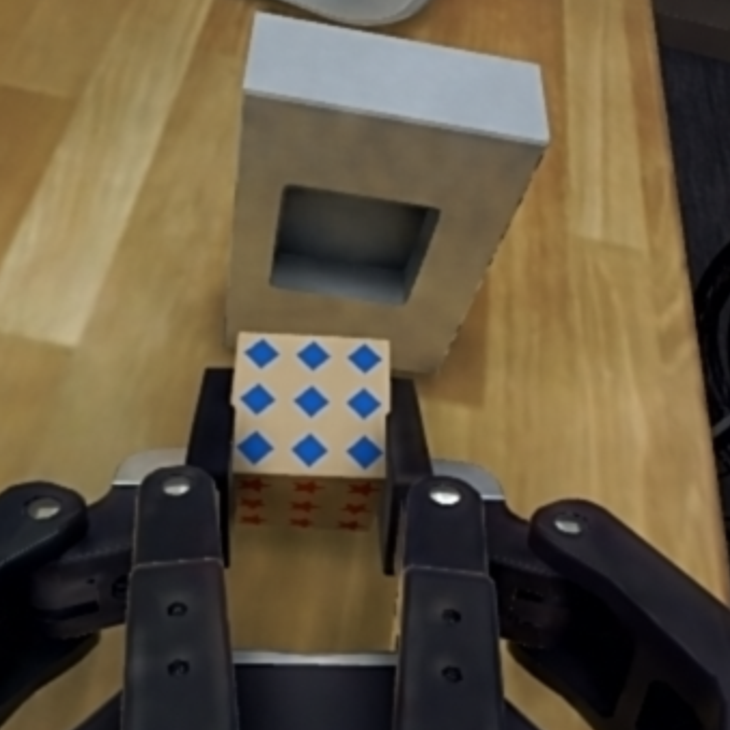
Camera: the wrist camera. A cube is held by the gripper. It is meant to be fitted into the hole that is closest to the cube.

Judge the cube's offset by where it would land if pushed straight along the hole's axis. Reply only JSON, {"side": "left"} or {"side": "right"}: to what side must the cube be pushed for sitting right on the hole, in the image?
{"side": "right"}

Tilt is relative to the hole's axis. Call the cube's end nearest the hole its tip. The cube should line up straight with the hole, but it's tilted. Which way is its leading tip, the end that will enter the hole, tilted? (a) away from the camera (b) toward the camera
b

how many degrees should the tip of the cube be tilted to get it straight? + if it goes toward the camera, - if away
-5°

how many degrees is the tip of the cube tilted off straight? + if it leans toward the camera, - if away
+5°

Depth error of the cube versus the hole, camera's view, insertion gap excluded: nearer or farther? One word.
farther

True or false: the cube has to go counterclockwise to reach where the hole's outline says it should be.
False.

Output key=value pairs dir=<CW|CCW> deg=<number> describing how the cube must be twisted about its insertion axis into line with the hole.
dir=CW deg=5
